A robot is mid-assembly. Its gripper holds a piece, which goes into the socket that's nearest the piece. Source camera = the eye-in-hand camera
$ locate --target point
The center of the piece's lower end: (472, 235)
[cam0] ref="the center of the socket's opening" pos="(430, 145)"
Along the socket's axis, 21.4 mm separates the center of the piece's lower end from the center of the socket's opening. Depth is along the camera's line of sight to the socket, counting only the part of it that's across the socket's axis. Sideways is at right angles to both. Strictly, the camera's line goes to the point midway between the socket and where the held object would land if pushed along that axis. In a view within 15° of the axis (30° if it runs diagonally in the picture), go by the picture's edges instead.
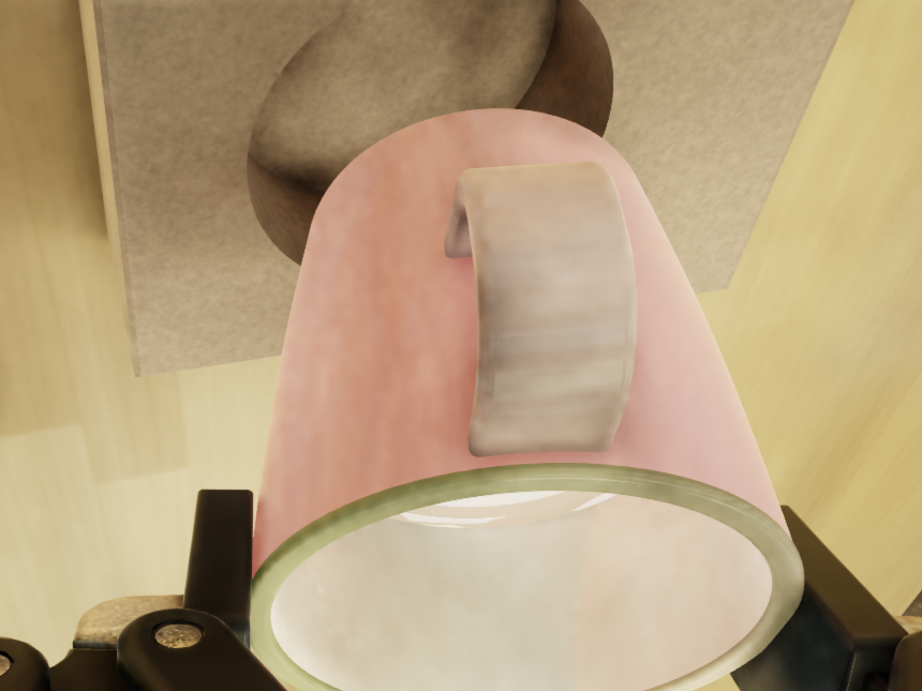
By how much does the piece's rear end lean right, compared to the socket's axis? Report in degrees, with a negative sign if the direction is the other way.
-13
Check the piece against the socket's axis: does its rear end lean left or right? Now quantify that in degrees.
Left, 13°
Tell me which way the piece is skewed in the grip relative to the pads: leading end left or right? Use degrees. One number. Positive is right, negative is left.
0
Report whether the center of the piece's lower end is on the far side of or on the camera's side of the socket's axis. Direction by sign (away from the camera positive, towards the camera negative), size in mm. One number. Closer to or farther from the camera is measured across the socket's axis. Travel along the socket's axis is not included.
0.6
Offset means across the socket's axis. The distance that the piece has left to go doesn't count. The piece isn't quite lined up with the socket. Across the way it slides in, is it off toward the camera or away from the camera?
away
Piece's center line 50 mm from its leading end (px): (501, 514)
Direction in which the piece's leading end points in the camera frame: [0.03, -0.85, 0.53]
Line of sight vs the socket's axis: 42°
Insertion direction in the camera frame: [-0.20, -0.80, 0.57]
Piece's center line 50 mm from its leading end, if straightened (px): (591, 495)
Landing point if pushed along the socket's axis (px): (432, 148)
